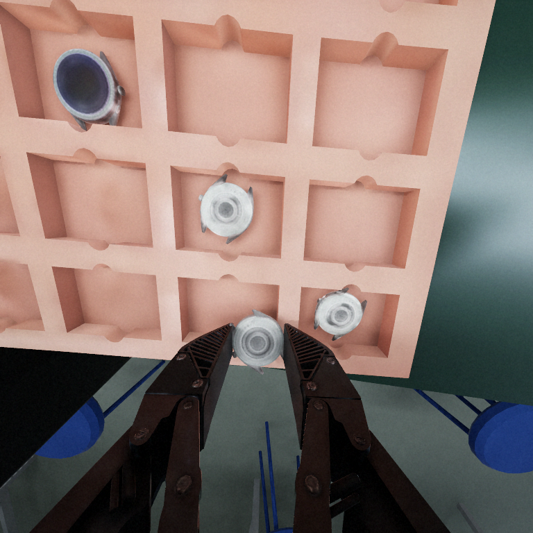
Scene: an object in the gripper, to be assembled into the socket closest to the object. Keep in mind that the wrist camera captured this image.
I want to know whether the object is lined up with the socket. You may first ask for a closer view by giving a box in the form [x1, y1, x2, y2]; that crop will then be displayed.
[130, 220, 380, 470]
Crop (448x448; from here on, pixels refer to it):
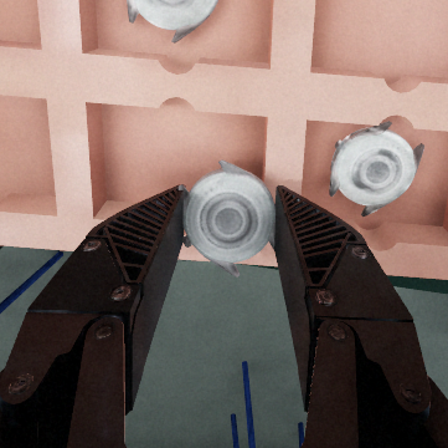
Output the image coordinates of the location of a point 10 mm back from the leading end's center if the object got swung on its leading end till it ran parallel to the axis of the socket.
x=228, y=224
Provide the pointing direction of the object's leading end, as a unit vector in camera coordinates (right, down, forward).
[0.00, -0.05, 1.00]
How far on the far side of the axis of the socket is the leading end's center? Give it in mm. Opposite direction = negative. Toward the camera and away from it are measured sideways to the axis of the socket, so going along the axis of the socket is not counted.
+11
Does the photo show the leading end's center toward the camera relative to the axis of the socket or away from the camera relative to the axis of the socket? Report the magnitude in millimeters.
11 mm away
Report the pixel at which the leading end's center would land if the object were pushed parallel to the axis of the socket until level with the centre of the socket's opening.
x=230, y=200
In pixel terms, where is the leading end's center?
x=229, y=210
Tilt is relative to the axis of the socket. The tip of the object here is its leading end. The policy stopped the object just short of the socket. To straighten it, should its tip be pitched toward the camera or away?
Its tip should be pitched toward the camera.
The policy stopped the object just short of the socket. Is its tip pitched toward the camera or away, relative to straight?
Its tip is pitched away from the camera.
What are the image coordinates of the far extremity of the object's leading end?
x=220, y=252
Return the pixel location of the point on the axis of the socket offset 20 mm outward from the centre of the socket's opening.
x=168, y=193
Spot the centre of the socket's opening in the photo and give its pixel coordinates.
x=178, y=169
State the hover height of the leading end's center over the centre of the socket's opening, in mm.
8
